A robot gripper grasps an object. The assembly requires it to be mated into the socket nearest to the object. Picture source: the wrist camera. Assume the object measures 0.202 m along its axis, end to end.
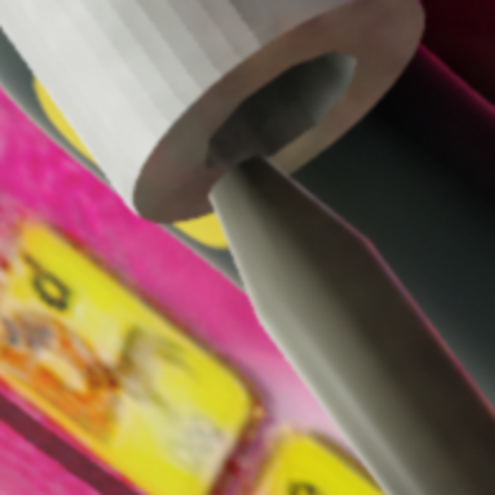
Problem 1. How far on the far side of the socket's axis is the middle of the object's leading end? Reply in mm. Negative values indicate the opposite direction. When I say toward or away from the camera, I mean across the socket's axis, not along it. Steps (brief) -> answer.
Leading end at [236, 176], socket at [281, 113]
Gap along the axis ≈ 1.0 mm
Pushed straight in, it lands at [224, 158]
Its miss has a component of 3.6 px away from the camera
Scale that way ≈ 7.23 px/mm
Offset = 3.6 / 7.23 = 0.5 mm
So: 0.5

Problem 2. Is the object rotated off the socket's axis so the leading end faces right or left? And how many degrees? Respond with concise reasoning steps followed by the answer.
Leading end at [236, 176]
10 mm back along its center line: [361, 345]
If it were straight, that would be at [357, 345]
The difference has a component of 3.1 px right
At about 21.49 px/mm, that's 3.1 / 21.49 = 0.1 mm
Its tail end leans asin(0.1 / 10) = 1° that way, so its leading end points left
So: Left, 1 deg

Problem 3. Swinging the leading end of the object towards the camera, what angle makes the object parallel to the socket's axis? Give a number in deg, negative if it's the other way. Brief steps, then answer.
If it were straight, the object would be seen about 71° from end-on
It's seen about 75° from end-on
Its tail end leans 75 - 71 = 4° away from the camera, so its leading end points towards the camera
So: -4

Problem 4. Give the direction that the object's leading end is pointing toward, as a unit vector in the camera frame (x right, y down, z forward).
[-0.59, -0.80, 0.07]

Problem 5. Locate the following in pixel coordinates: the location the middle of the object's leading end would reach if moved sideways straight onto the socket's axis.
[293, 130]
